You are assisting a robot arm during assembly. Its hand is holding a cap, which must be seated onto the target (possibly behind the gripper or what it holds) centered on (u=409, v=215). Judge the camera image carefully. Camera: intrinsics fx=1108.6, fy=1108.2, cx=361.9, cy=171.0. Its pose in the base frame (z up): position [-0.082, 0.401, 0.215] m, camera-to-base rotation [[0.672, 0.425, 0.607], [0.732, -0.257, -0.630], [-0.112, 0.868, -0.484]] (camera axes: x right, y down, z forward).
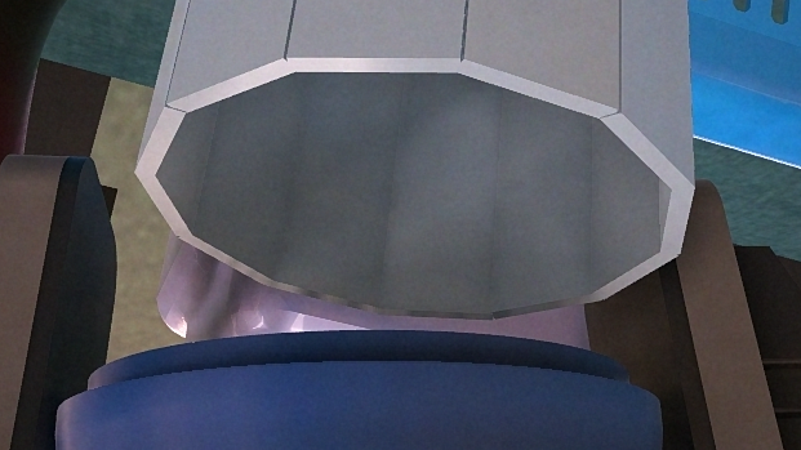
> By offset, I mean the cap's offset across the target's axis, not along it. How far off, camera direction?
14.0 mm too far from the camera.
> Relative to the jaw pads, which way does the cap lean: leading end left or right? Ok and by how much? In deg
Left, 1°
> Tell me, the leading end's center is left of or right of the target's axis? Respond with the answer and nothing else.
Left
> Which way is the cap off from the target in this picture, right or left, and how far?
Left, 2.3 mm
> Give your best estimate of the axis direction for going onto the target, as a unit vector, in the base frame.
[0.00, 0.00, -1.00]
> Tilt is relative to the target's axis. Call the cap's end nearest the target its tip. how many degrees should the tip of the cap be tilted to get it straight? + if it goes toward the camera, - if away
-8°
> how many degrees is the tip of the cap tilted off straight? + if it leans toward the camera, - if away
+8°
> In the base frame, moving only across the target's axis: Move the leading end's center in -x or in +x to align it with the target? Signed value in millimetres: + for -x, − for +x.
8.5
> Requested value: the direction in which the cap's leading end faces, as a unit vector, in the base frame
[-0.19, 0.00, -0.98]
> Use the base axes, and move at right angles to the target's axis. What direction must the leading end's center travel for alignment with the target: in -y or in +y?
+y
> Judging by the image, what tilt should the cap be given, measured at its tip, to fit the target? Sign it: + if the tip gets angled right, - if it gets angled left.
7°
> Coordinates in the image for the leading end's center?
[358, 389]
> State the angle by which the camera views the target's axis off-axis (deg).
63°
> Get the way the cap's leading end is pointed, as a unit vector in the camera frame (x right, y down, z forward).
[-0.01, -0.93, 0.36]
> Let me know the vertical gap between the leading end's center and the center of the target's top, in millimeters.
8.5 mm
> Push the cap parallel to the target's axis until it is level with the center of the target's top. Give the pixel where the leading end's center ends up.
[370, 289]
